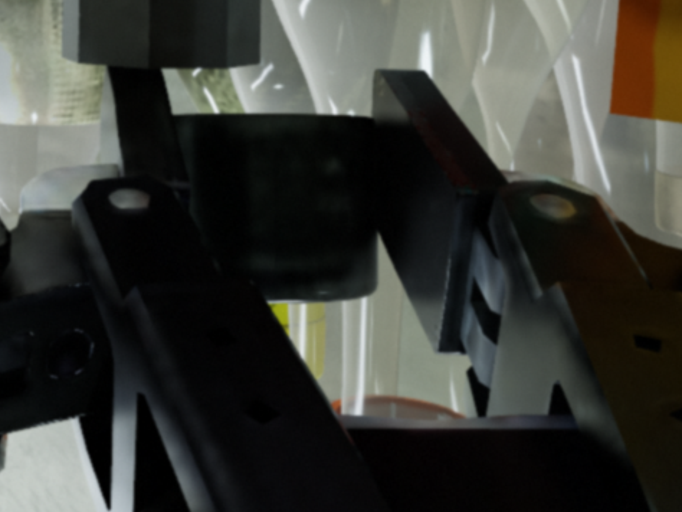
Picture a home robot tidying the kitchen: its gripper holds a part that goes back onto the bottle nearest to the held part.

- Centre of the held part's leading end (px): (256, 116)
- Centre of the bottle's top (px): (158, 60)
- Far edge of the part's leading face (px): (252, 120)
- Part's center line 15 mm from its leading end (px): (259, 223)
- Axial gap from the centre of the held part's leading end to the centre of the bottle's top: 8 mm
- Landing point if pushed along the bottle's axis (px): (257, 62)
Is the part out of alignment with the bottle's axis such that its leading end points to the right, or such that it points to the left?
Left
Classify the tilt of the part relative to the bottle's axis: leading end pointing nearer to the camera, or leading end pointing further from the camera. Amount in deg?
8.8 deg further
